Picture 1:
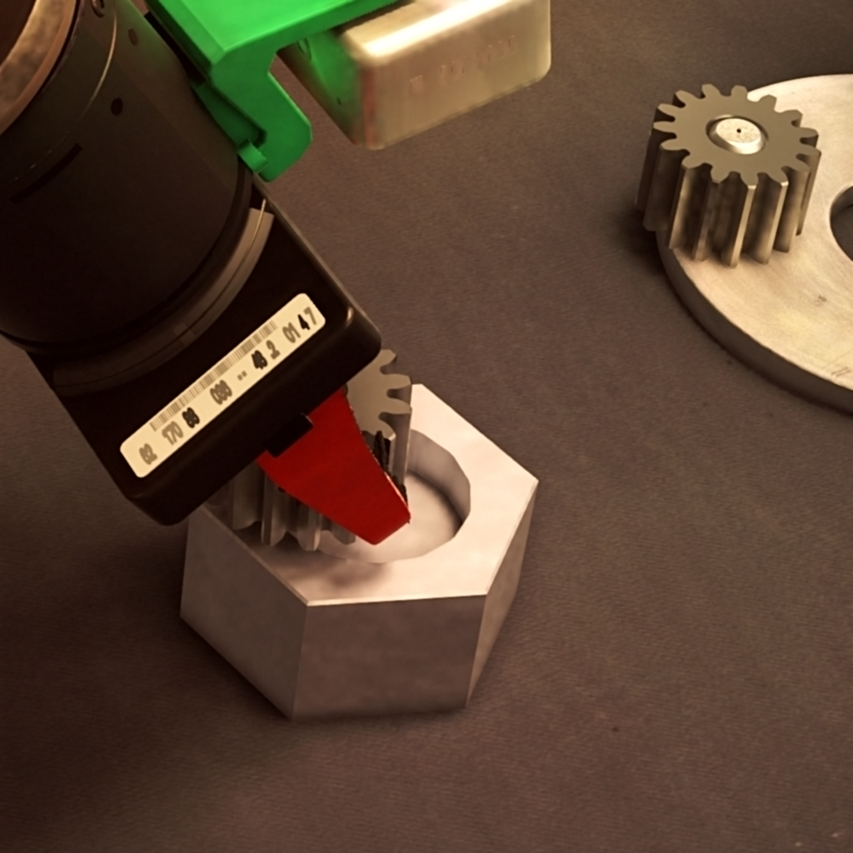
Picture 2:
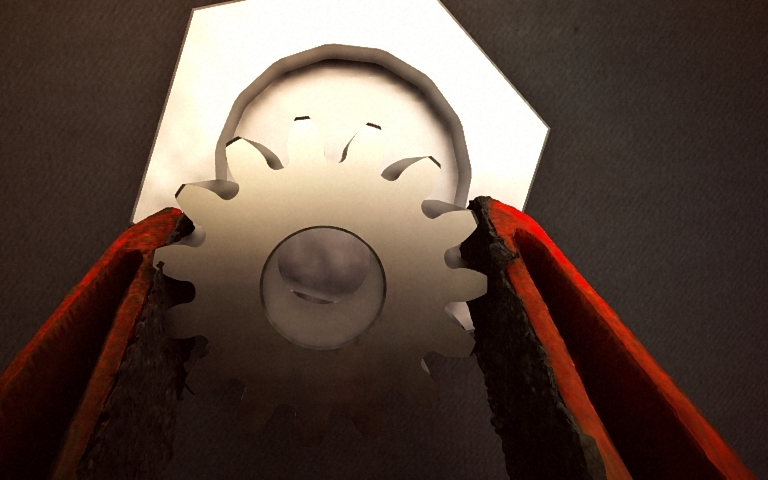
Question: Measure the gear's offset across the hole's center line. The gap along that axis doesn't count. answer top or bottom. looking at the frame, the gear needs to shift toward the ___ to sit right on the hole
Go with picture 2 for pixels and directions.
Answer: top
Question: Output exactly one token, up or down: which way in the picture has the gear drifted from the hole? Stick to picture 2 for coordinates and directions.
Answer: down
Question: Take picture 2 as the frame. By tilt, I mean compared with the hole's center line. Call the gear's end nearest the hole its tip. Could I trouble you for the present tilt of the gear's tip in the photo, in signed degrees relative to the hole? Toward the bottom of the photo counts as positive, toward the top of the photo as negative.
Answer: -3°
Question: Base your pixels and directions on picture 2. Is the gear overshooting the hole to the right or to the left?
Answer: left
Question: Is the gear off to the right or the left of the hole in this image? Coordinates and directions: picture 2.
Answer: The left
